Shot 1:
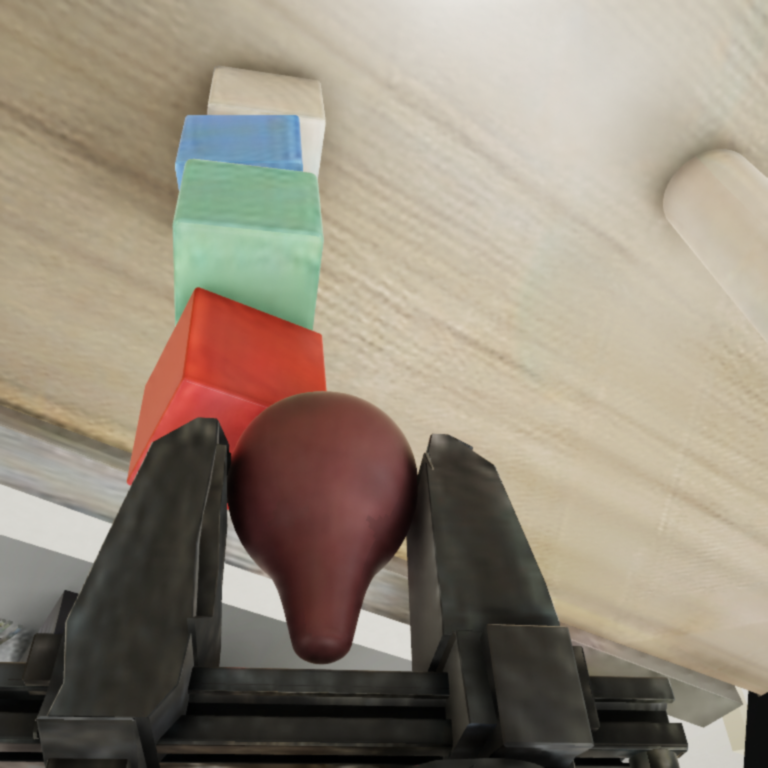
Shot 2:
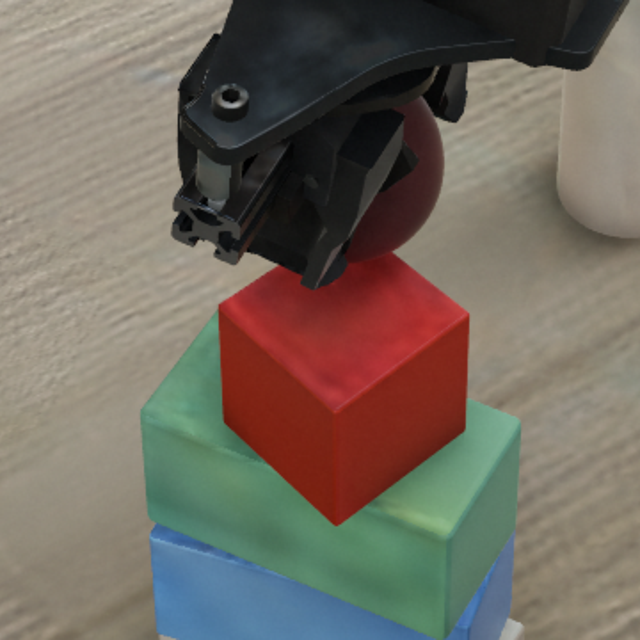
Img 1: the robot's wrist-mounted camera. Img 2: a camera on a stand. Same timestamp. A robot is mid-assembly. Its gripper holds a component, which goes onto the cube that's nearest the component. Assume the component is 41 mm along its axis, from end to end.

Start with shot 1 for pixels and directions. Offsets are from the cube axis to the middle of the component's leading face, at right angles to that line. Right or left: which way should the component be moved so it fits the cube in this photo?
left
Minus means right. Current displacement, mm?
-17.5 mm
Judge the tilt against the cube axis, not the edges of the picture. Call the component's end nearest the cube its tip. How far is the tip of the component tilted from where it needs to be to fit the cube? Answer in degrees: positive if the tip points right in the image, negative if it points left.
+3.1°
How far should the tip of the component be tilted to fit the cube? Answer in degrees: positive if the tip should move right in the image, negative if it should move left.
-3.1°
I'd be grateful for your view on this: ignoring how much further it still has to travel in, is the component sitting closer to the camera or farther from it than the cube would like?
closer
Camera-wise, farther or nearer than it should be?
Nearer
